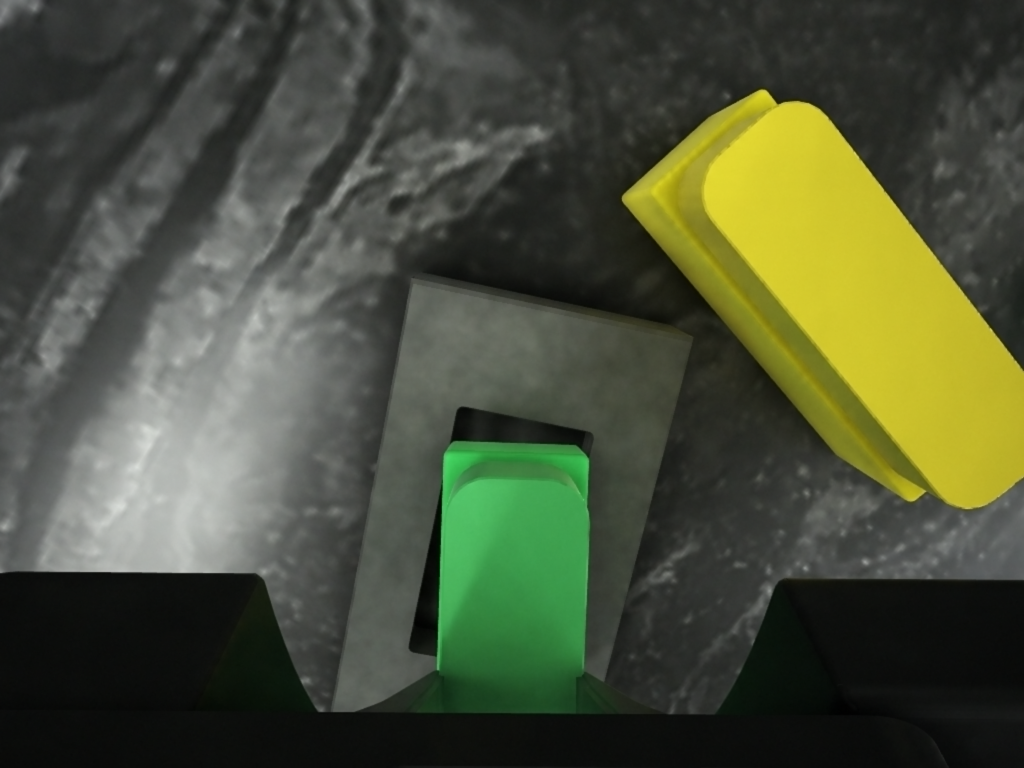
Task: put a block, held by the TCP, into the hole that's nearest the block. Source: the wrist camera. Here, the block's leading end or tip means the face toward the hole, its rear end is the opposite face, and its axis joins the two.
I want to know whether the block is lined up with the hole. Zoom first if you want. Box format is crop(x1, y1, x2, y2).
crop(360, 198, 930, 768)
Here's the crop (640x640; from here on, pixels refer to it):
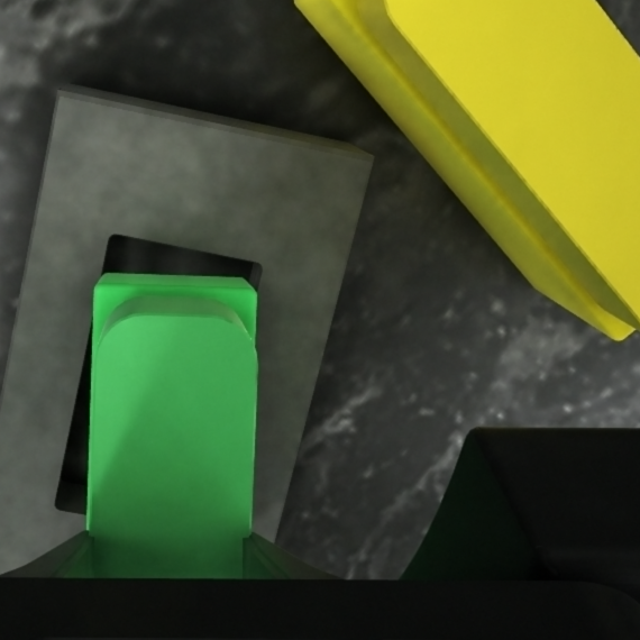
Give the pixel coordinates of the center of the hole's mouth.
(155, 389)
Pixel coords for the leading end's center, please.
(168, 420)
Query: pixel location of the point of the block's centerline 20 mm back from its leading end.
(170, 451)
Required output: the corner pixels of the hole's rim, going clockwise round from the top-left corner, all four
(109, 232), (264, 263), (198, 535), (53, 509)
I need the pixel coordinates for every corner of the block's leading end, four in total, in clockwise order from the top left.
(100, 272), (247, 277), (235, 566), (91, 562)
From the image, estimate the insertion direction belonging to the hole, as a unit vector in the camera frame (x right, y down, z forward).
[-0.03, -0.19, 0.98]
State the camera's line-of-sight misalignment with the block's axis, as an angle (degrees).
17°
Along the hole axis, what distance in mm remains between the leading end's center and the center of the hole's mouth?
6 mm
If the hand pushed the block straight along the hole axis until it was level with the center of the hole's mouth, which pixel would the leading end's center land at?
(168, 408)
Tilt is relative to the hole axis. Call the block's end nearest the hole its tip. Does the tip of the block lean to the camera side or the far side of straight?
It leans to the far side, by 9°.
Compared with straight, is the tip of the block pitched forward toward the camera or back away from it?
The tip is pitched back away from the camera.
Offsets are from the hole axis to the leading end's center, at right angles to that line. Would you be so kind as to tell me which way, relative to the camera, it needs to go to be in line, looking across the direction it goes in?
Toward the camera
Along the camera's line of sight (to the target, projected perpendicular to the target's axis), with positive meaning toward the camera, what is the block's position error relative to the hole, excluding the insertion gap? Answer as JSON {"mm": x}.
{"mm": -5}
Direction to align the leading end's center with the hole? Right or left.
left
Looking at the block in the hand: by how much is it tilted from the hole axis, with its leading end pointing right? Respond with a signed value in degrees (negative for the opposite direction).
0
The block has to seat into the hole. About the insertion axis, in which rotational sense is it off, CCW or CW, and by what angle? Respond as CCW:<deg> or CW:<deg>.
CCW:10
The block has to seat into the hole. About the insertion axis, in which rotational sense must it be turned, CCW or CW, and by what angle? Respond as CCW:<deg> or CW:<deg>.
CW:10
